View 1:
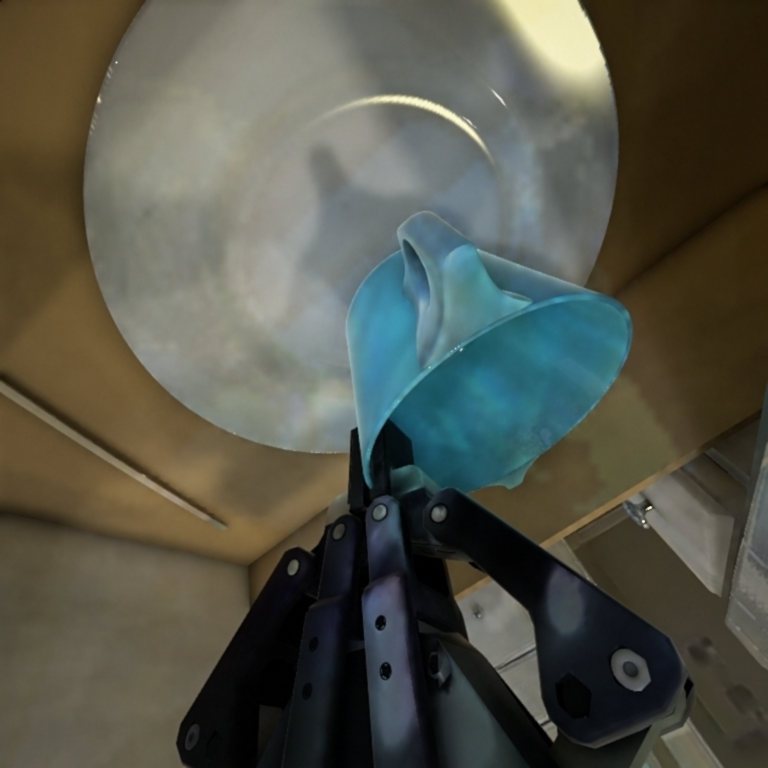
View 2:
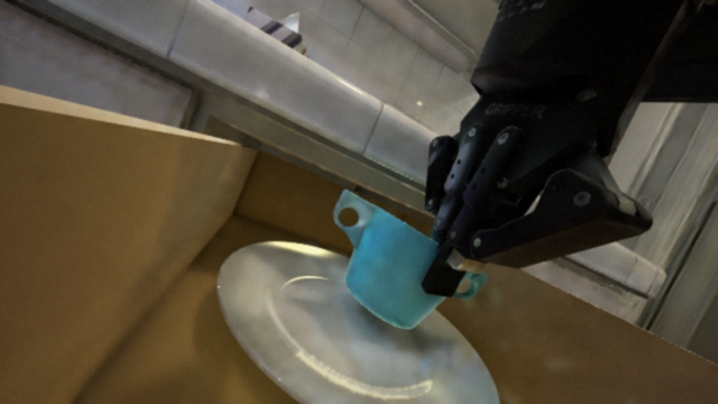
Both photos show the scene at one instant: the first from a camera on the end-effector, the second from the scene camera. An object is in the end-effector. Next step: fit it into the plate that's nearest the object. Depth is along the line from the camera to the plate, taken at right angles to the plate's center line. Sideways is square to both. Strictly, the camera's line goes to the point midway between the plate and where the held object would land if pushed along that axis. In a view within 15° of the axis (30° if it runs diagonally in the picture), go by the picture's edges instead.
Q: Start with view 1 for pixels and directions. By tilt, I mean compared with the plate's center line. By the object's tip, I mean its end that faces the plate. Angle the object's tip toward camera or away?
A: away

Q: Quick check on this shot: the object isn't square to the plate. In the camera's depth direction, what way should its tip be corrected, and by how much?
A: Away from the camera, 8°

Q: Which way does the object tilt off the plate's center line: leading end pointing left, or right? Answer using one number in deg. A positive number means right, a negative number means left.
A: -1

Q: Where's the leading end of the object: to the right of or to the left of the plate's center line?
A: Right

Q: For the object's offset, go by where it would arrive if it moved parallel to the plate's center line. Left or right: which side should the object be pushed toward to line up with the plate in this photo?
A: left

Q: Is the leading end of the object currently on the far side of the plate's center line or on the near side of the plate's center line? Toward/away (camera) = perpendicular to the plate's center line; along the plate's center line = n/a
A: Far side

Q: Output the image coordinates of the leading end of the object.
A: [417, 311]

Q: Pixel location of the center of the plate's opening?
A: [397, 294]

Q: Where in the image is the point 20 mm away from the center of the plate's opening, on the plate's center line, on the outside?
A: [413, 316]

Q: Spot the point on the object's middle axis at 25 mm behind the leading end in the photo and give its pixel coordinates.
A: [444, 346]

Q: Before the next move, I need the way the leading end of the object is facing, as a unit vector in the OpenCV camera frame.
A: [-0.38, -0.68, 0.62]

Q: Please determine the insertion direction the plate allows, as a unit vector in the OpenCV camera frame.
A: [-0.29, -0.62, 0.73]

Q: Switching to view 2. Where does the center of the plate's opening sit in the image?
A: [365, 305]

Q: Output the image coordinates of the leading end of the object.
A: [378, 301]

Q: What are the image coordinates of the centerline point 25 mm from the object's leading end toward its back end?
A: [393, 275]

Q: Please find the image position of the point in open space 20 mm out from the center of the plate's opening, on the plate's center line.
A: [375, 283]

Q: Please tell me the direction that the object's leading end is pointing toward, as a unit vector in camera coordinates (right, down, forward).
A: [-0.52, 0.85, 0.00]

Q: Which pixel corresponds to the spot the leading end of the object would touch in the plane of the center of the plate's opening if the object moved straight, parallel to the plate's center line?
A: [375, 307]

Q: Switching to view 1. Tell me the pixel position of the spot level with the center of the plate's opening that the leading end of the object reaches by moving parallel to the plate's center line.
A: [412, 305]
